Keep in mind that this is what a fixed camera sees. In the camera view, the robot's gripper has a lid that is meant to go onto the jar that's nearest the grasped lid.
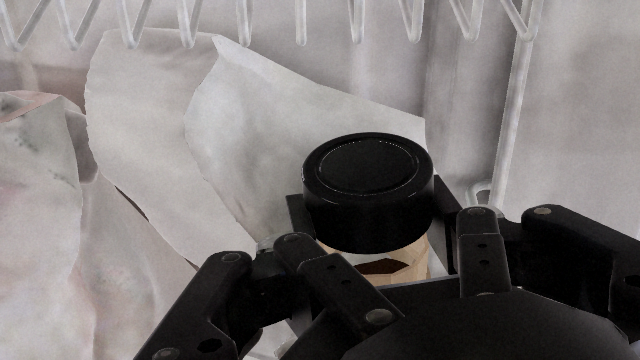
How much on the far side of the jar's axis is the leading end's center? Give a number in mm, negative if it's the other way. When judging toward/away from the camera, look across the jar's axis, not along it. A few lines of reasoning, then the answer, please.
Leading end at [369, 213], jar at [373, 238]
Gap along the axis ≈ 5.2 mm
Pushed straight on, it lands at [368, 225]
Its miss has a component of 13.1 px further from the camera
Scale that way ≈ 1.91 px/mm
Offset = 13.1 / 1.91 = 6.9 mm
=> 6.9

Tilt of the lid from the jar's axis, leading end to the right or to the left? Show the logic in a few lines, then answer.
Leading end at [369, 213]
20 mm back along its center line: [366, 165]
If it were straight, that would be at [371, 167]
The difference has a component of 4.7 px to the left
At about 3.04 px/mm, that's 4.7 / 3.04 = 1.5 mm
Its upper end leans asin(1.5 / 20) = 4° that way, so its leading end points to the right
=> right
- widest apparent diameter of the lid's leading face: 127 px
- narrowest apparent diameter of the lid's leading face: 77 px
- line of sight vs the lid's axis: 53°
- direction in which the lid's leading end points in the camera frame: [0.08, 0.82, 0.56]
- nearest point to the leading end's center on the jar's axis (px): [374, 226]
